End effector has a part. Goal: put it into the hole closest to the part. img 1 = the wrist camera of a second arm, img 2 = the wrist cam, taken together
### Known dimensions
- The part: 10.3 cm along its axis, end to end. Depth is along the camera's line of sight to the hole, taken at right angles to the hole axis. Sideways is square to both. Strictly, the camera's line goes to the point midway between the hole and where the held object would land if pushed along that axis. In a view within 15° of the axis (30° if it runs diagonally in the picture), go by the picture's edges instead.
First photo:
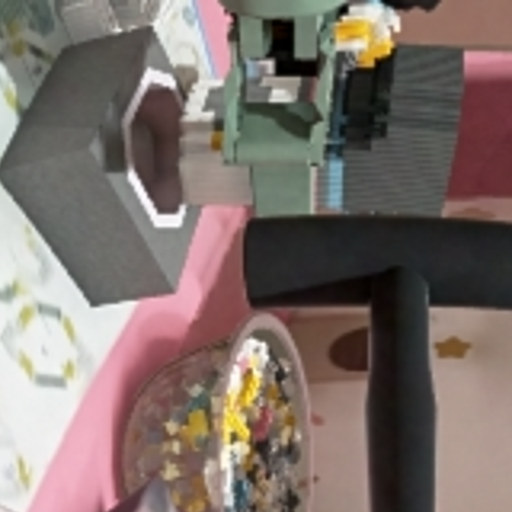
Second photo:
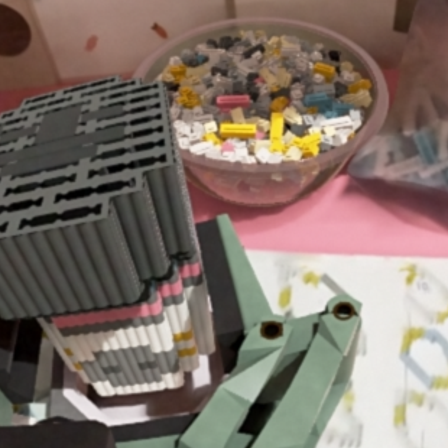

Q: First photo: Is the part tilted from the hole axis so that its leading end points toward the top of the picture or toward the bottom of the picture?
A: up
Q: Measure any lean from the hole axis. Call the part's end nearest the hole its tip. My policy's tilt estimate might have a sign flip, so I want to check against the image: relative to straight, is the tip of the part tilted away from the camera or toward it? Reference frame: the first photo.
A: The tip is tilted toward the camera.
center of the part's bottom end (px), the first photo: x=192, y=144
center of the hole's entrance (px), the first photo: x=163, y=148
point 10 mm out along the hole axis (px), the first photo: x=186, y=144
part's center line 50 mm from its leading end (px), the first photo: x=315, y=143
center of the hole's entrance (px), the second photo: x=148, y=353
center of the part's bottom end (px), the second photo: x=142, y=340
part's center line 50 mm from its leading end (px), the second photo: x=109, y=257
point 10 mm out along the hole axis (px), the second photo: x=144, y=344
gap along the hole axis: 12 mm
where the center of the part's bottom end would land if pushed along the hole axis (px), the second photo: x=146, y=351
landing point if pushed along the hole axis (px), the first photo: x=164, y=149
